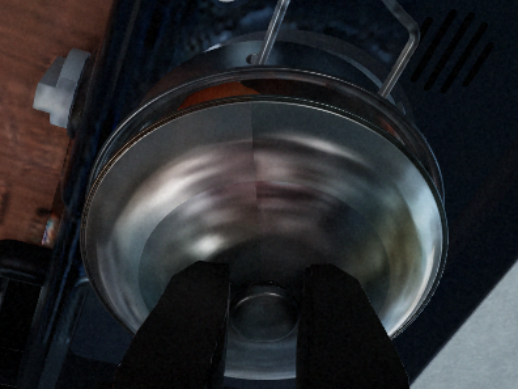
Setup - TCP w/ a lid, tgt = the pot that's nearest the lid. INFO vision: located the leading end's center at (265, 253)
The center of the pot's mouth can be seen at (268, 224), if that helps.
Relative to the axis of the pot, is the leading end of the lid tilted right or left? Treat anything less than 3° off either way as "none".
none
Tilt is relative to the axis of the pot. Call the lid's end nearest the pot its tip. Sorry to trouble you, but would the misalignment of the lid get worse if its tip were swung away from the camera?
Yes
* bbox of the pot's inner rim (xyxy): [92, 72, 437, 336]
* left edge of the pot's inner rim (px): (94, 228)
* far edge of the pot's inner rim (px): (269, 337)
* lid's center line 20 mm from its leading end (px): (264, 309)
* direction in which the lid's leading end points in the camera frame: [-0.03, -0.53, 0.85]
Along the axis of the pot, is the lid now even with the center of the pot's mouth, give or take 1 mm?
no
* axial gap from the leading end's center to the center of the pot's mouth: 13.9 mm
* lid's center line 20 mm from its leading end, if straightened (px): (266, 312)
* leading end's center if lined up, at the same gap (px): (268, 259)
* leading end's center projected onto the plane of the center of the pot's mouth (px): (265, 219)
